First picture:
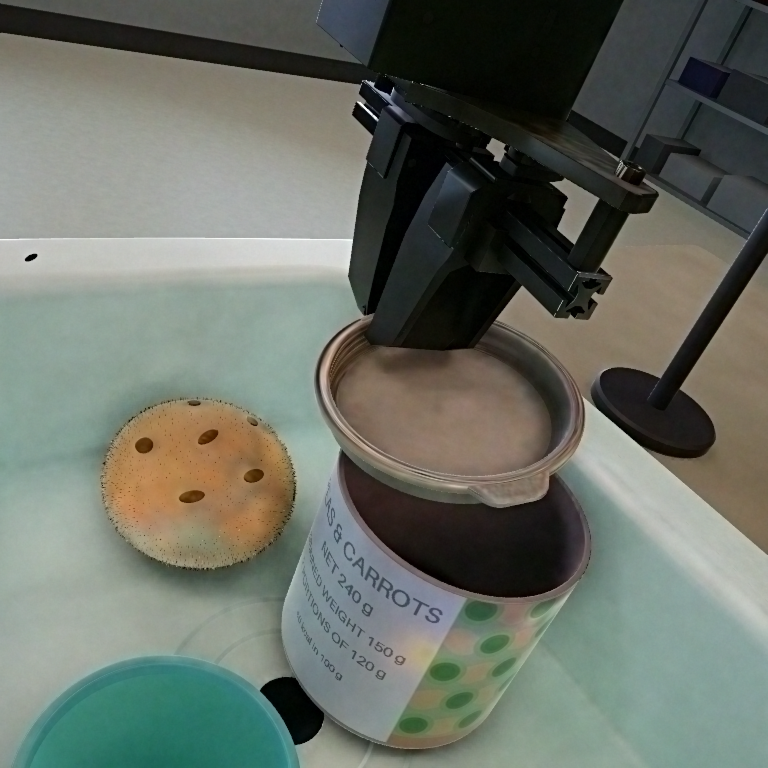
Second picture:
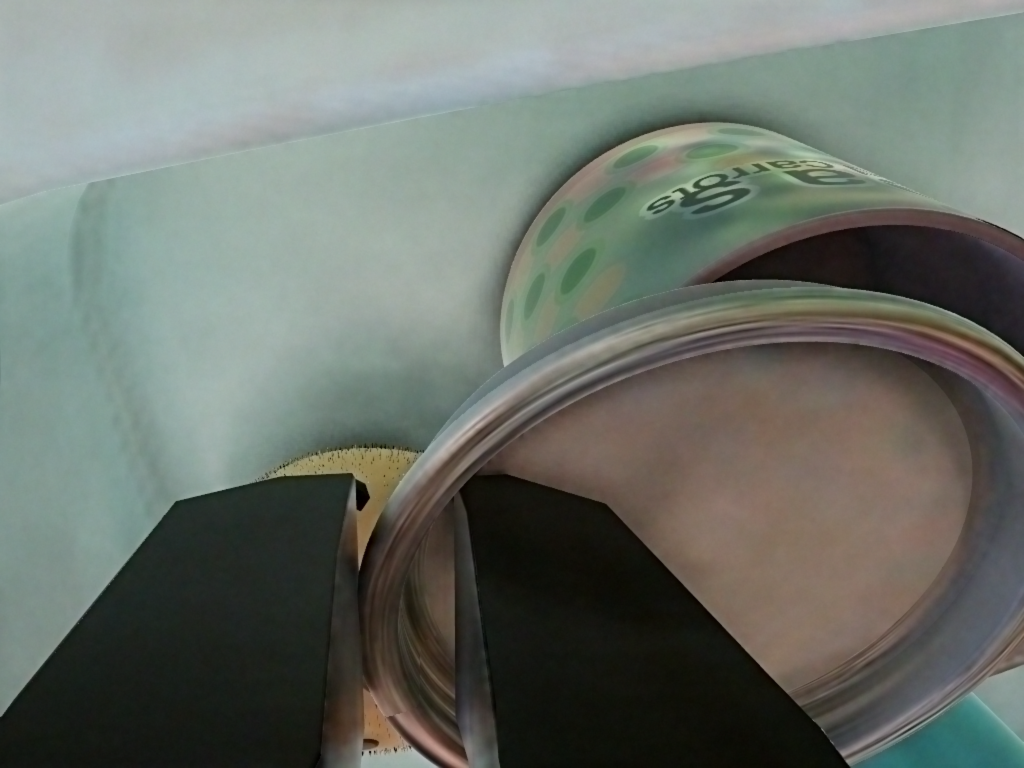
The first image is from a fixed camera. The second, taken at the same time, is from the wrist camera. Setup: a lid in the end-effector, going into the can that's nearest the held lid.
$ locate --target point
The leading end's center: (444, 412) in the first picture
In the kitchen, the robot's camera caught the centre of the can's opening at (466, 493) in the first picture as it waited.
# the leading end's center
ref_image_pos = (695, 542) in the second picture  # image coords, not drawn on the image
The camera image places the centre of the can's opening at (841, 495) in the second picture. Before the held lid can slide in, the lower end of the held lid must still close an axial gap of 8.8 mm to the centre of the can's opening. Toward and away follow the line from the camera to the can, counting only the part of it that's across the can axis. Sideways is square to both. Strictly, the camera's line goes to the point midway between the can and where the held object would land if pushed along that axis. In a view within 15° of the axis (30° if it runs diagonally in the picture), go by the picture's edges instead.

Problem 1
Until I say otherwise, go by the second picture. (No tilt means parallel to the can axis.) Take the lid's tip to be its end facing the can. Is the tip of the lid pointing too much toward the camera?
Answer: Yes
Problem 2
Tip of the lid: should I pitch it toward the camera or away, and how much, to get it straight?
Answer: Away, 10°
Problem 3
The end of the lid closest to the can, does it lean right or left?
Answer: It leans right.
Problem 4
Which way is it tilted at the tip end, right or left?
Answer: right
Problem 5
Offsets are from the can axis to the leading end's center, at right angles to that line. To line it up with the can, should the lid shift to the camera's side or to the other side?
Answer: the other side
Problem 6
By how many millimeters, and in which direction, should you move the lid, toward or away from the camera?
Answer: 11.9 mm away from the camera
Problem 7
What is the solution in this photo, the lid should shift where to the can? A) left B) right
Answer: B
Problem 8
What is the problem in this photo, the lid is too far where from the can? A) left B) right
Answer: A
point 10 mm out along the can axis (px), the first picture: (482, 462)
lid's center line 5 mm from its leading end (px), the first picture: (447, 397)
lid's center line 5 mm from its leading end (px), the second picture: (711, 581)
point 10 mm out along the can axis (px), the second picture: (886, 547)
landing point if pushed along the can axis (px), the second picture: (671, 496)
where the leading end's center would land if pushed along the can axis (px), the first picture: (431, 439)
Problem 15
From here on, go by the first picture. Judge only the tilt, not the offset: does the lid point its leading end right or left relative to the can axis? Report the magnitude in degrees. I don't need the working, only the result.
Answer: right, 8 deg
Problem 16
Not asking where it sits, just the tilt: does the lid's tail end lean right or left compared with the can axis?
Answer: left
